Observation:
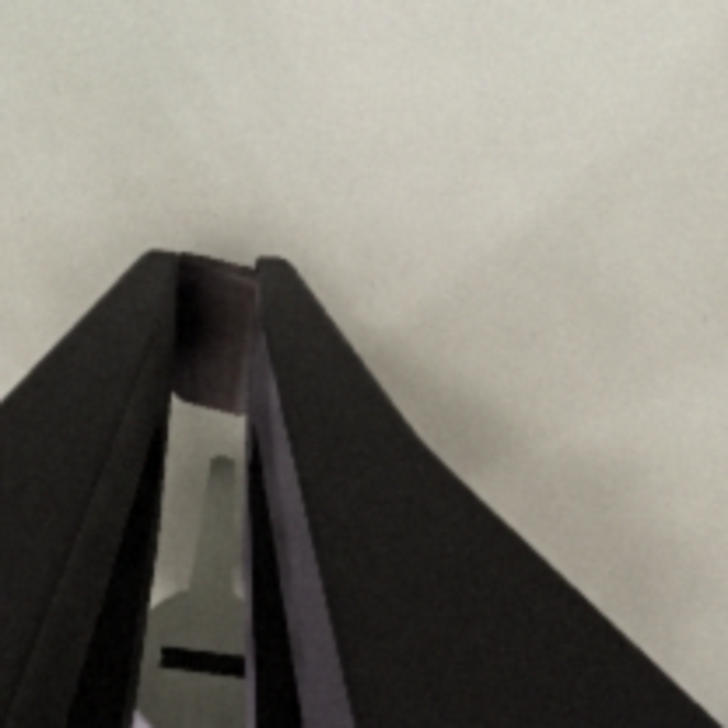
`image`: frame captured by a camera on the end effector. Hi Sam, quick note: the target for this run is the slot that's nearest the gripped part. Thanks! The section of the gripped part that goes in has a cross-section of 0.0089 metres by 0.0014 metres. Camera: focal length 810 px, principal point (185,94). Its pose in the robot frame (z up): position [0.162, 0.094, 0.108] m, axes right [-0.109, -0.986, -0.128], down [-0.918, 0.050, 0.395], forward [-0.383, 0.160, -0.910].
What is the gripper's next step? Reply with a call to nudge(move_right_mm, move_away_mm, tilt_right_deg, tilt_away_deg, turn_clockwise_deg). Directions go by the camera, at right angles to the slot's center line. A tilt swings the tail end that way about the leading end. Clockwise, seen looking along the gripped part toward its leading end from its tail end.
nudge(-0.2, -9.3, 0, 8, -13)

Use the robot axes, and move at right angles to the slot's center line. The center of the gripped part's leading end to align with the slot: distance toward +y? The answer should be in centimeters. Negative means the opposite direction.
-0.06

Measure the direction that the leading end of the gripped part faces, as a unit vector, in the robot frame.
[-0.98, 0.13, -0.13]

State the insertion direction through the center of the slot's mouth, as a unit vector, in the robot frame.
[-0.99, 0.11, 0.00]

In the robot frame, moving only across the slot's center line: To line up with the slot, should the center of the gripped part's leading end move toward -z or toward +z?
+z

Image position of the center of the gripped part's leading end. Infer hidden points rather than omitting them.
(211,404)

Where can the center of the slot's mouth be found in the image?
(204,662)

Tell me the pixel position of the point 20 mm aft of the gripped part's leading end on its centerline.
(214,265)

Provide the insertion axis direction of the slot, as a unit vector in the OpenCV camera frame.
[0.00, 0.92, 0.40]

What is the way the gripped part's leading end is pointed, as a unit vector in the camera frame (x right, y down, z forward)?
[0.00, 0.86, 0.52]

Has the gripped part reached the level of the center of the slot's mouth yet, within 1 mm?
no

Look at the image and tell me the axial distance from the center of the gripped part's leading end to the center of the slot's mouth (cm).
2.83 cm
